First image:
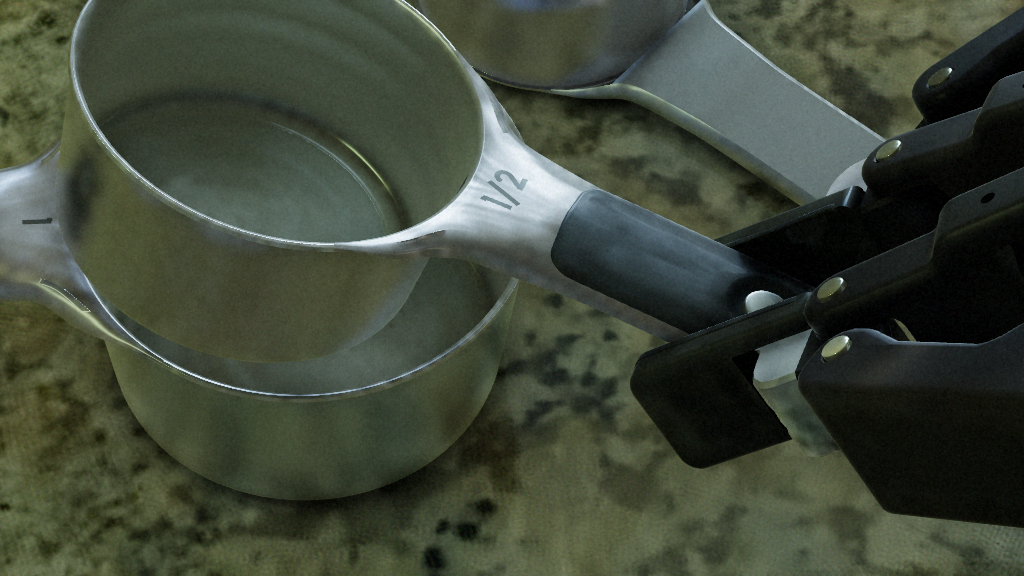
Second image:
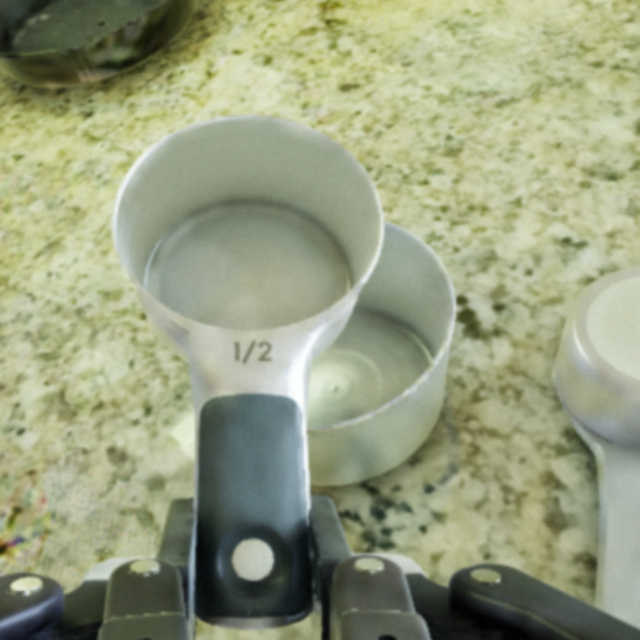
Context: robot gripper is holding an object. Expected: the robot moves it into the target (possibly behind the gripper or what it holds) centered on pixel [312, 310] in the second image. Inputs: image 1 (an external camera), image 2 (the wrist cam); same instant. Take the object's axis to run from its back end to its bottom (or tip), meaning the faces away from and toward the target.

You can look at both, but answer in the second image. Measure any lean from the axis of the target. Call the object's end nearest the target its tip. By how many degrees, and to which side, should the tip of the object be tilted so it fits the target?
11° to the right
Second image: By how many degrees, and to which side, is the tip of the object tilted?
11° to the left
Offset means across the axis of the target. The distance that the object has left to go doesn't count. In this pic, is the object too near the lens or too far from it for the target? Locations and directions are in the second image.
Too far
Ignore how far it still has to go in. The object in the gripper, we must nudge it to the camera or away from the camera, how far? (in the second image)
To the camera, 8.3 mm.
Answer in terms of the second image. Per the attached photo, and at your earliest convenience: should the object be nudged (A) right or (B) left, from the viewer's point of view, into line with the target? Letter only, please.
A
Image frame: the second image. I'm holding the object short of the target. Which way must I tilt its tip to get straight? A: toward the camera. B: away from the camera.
A
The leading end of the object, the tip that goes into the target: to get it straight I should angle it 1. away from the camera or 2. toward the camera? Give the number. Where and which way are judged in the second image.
2
